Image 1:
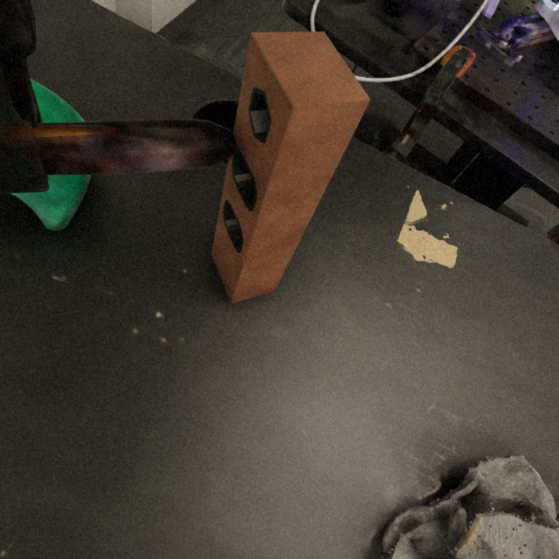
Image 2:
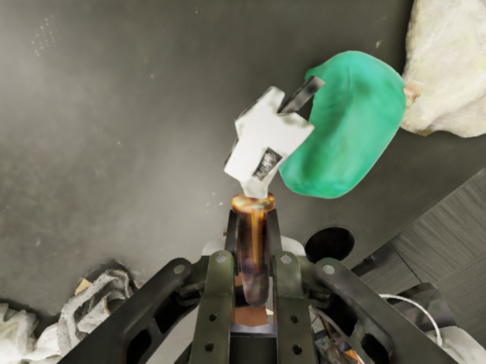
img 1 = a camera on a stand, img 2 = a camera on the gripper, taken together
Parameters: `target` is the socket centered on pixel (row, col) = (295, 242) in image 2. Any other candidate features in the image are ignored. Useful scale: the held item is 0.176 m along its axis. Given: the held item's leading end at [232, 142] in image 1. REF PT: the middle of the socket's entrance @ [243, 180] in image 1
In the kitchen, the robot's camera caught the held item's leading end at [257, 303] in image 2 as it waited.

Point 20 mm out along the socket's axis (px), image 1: [202, 187]
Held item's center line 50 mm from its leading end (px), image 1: [114, 144]
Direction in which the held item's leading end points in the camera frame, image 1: [0.92, -0.14, 0.36]
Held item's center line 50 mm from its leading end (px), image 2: [256, 262]
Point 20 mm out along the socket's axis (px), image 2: [238, 281]
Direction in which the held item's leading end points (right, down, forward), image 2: [0.05, 0.89, 0.46]
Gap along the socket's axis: 2.3 mm
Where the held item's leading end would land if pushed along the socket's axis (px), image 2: [257, 304]
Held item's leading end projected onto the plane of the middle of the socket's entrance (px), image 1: [237, 142]

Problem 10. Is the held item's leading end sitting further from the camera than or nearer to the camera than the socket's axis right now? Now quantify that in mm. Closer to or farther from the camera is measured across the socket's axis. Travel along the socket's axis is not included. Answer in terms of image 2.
Nearer, 12.5 mm

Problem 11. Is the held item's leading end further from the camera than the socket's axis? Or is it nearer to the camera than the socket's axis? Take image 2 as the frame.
Nearer

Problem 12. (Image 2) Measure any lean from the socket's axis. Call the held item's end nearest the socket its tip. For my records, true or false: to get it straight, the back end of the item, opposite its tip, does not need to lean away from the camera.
False

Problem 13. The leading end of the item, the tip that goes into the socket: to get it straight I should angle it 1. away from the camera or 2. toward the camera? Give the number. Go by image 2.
2

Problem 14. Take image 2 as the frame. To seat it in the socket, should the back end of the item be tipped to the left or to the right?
left

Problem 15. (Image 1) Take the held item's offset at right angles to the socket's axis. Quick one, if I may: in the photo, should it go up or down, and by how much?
Down, 17.0 mm

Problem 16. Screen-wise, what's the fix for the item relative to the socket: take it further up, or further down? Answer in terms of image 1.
Take it further down on the screen.
